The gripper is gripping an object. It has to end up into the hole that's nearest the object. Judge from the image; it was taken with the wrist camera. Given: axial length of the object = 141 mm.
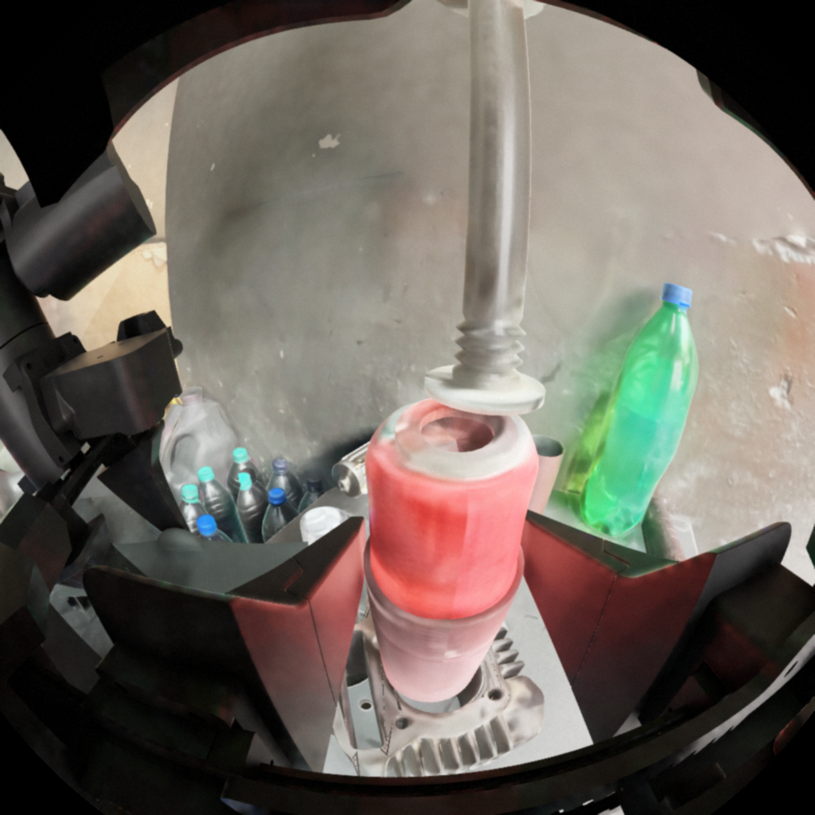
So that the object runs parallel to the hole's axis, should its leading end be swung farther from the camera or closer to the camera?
Closer
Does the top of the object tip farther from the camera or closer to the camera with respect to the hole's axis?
Closer
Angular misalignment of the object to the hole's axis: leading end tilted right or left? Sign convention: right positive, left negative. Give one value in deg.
+1
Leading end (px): [429, 660]
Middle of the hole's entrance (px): [437, 673]
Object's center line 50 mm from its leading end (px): [435, 620]
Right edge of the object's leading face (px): [475, 668]
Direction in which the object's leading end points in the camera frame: [0.00, 0.87, 0.50]
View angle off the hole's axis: 23°
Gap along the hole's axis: 0.0181 m
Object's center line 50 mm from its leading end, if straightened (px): [440, 610]
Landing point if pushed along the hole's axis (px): [426, 673]
